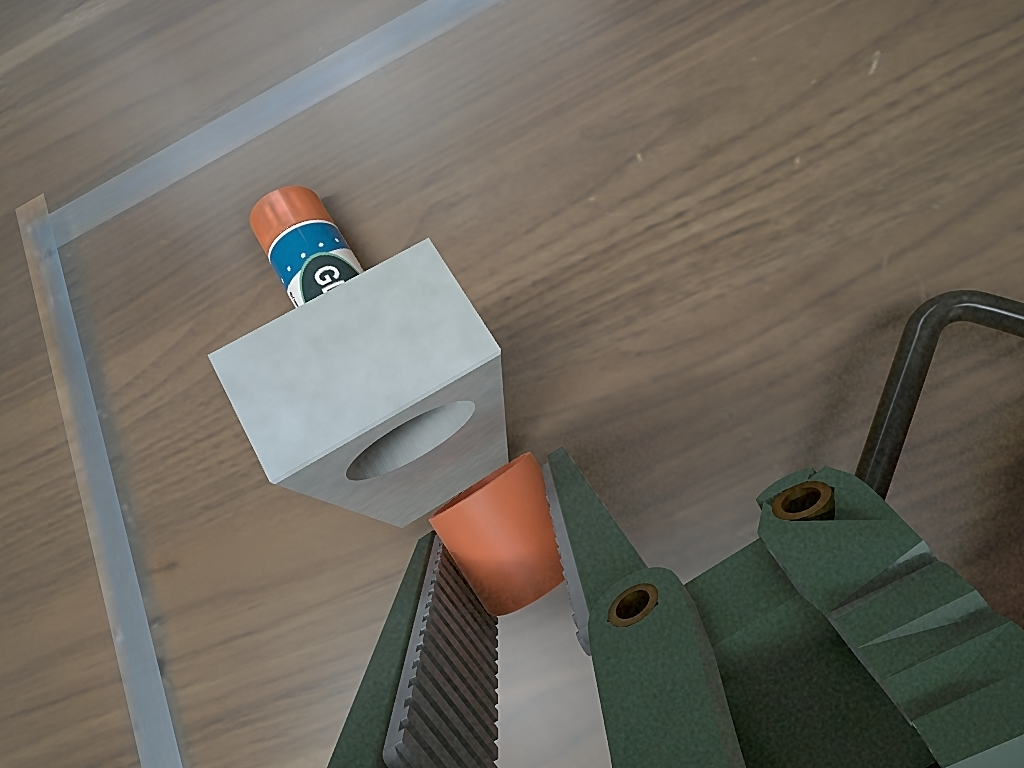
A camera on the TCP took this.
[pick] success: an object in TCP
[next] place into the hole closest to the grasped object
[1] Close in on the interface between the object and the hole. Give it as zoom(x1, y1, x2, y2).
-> zoom(260, 320, 600, 660)
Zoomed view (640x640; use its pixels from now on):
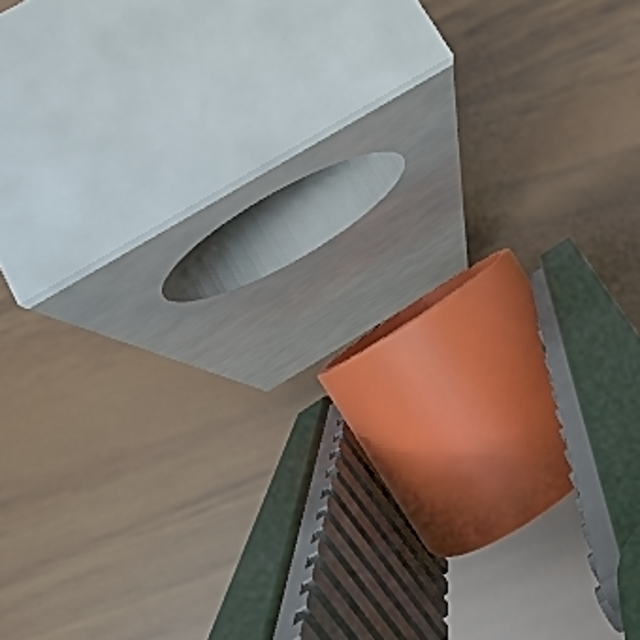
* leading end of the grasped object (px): (413, 309)
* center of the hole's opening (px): (288, 228)
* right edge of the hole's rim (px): (404, 160)
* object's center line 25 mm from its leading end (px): (526, 487)
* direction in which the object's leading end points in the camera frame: [-0.54, -0.84, 0.05]
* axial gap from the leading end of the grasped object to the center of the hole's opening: 11 mm
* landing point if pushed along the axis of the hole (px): (368, 233)
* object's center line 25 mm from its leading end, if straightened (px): (524, 496)
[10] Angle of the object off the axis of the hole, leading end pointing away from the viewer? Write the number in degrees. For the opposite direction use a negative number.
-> -12
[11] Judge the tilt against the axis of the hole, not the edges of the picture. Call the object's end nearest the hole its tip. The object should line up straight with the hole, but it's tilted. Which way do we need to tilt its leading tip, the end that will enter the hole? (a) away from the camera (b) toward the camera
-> a
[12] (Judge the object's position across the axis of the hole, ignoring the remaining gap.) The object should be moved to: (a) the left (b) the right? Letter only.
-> a
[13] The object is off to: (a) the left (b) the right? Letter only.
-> b
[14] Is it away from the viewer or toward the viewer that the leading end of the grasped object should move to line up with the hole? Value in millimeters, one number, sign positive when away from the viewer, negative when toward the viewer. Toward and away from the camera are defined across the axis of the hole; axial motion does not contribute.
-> -21
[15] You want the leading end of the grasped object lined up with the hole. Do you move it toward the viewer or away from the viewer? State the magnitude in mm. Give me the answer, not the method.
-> toward, 21 mm
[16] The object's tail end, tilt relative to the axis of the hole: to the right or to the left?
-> right
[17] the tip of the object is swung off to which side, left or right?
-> left
